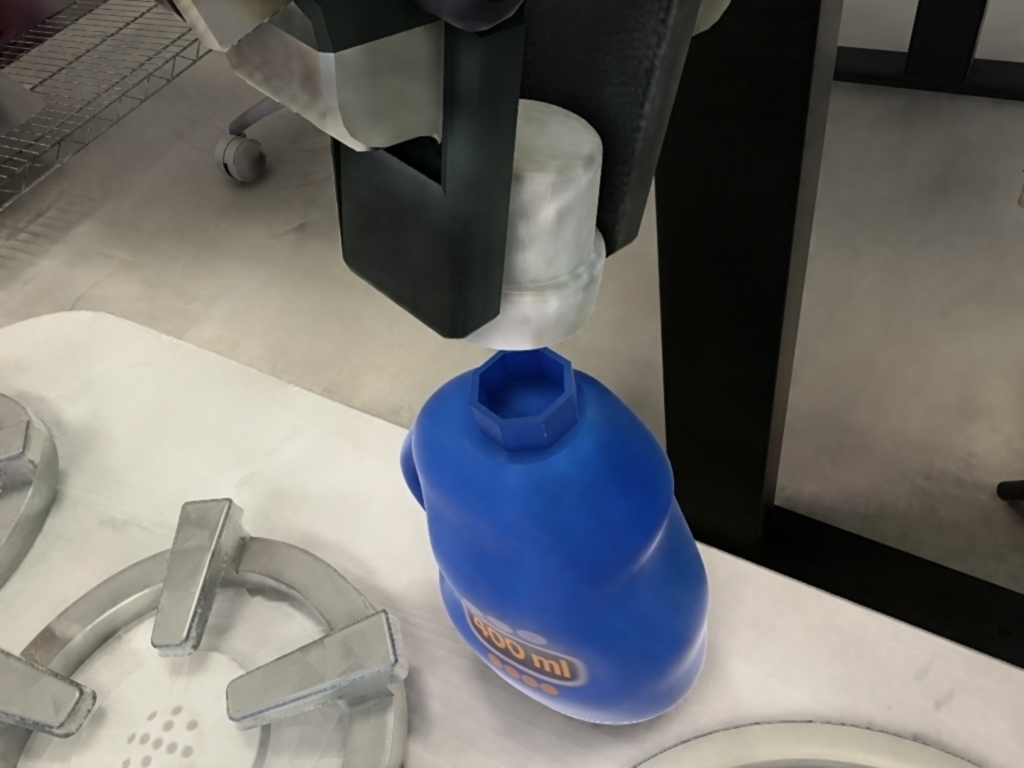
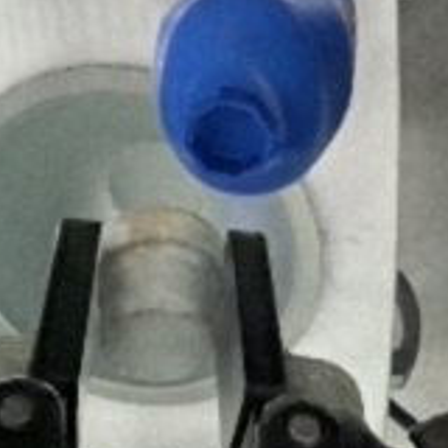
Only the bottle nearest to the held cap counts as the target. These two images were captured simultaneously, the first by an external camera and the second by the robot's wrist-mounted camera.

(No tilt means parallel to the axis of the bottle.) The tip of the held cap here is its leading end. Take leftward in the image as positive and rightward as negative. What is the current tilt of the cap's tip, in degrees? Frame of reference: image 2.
14°
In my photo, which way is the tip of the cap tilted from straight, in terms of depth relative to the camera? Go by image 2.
Toward the camera
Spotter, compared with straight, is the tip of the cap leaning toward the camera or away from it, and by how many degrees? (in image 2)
Toward the camera, 5°
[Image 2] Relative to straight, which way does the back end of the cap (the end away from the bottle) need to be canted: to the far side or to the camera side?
Camera side
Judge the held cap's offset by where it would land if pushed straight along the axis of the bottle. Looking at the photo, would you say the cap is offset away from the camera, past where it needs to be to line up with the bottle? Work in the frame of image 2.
Yes
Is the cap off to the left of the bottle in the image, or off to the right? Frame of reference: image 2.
It's off to the left.
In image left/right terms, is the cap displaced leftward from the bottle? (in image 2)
Yes
